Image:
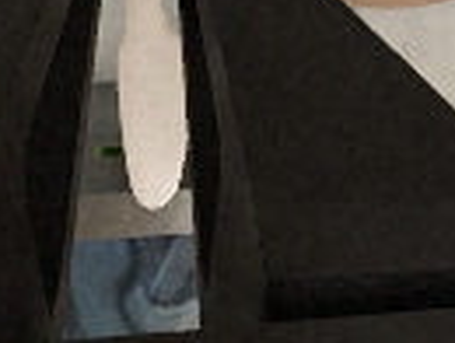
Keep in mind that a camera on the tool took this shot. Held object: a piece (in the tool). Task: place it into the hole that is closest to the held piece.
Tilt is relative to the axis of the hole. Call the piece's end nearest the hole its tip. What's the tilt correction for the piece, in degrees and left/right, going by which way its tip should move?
3° left
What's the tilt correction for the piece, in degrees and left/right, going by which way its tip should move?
3° left
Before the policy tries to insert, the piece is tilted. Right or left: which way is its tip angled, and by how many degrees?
Right, 3 degrees
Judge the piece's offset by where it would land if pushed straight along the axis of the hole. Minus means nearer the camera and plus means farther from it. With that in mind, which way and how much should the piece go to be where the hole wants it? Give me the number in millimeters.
+17.3 mm
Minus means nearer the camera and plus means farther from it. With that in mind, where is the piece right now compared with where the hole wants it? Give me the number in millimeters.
-17.3 mm
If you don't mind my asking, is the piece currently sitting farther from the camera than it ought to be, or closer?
closer
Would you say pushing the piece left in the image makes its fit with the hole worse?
No
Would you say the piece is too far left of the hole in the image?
No
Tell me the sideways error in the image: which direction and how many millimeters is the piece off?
Right, 10.5 mm
